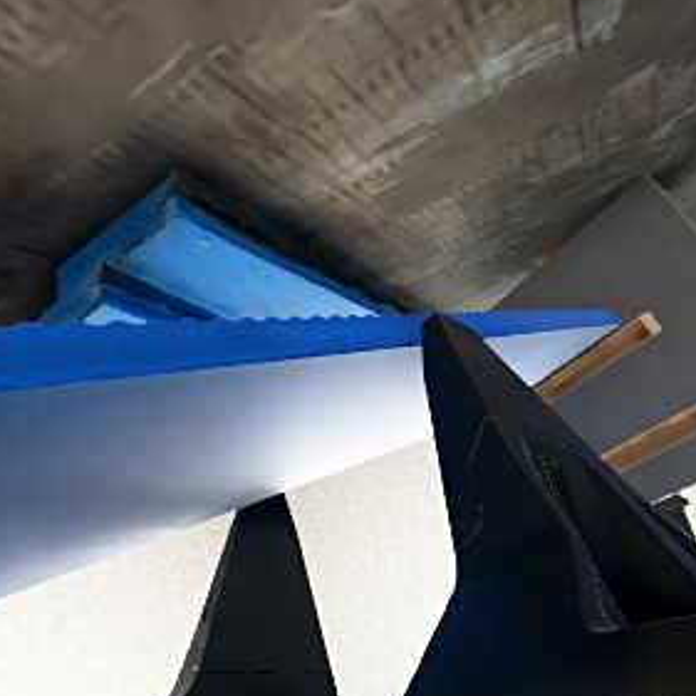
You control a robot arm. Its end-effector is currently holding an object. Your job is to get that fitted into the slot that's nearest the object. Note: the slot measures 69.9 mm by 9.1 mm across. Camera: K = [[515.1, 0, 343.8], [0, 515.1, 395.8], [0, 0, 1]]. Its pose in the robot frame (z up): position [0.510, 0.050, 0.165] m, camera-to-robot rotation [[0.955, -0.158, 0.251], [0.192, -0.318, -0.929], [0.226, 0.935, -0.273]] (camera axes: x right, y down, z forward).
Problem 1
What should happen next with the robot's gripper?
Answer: Swing the object's tail end 8° toward the top of the picture and 7° away from the viewer, pivoting on its leading end. Move the object 2 mm toward the bottom of the picture. Then guide it straight in.
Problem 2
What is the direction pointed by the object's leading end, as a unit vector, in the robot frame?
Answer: [0.85, -0.50, -0.18]
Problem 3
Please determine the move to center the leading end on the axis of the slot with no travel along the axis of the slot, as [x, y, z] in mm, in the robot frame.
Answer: [-0.3, -0.6, 1.9]
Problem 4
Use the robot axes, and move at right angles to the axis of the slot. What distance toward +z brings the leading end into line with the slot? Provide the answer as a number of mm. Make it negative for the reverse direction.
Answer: 2
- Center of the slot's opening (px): [578, 371]
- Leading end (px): [547, 364]
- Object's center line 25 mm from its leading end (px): [523, 370]
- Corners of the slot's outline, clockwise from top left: [517, 402], [639, 318], [652, 334], [525, 417]
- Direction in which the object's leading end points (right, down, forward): [0.68, -0.15, 0.72]
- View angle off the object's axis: 22°
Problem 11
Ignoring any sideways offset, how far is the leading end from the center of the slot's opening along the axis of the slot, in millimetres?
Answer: Hard to tell from this far: probably 14 to 42 mm. A closer look would help.
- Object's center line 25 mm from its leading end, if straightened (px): [517, 361]
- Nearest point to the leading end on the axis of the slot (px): [547, 369]
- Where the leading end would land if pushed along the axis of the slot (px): [578, 367]
